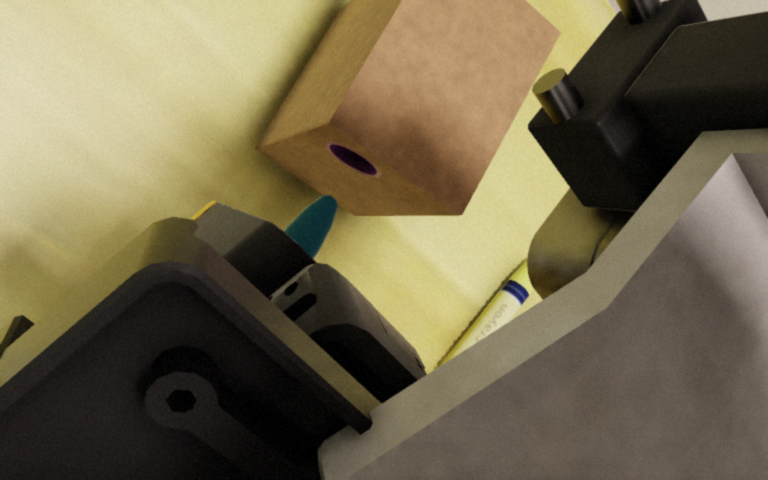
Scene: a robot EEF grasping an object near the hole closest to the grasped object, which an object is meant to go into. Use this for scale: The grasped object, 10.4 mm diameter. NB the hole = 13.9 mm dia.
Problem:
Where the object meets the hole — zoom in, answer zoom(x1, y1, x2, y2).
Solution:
zoom(260, 90, 430, 260)
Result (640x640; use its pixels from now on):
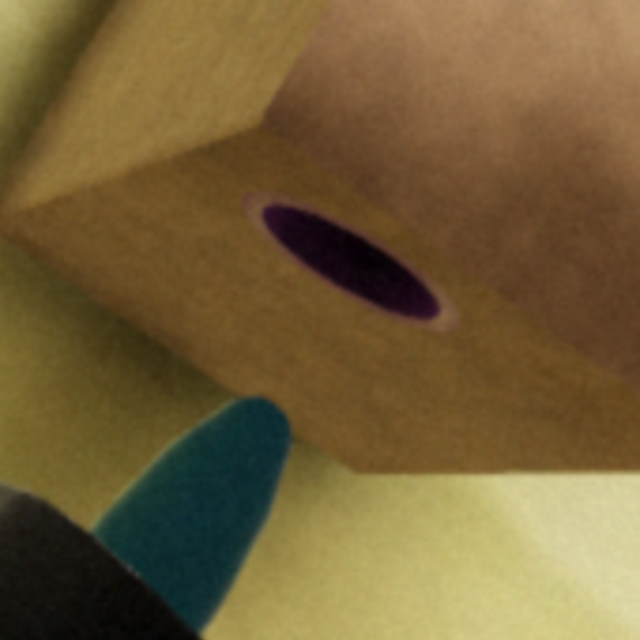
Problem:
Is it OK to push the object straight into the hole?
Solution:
Not yet. Swing the object's tail end 5° right and 12° away from the camera, pivoting on its leading end. Then slide it straight in.
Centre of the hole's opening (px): (350, 263)
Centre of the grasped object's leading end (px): (269, 411)
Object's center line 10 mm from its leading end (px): (187, 524)
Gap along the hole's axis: 11.8 mm
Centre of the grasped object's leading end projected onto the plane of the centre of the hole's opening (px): (355, 265)
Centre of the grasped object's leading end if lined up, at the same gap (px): (265, 409)
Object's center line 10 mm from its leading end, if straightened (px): (195, 538)
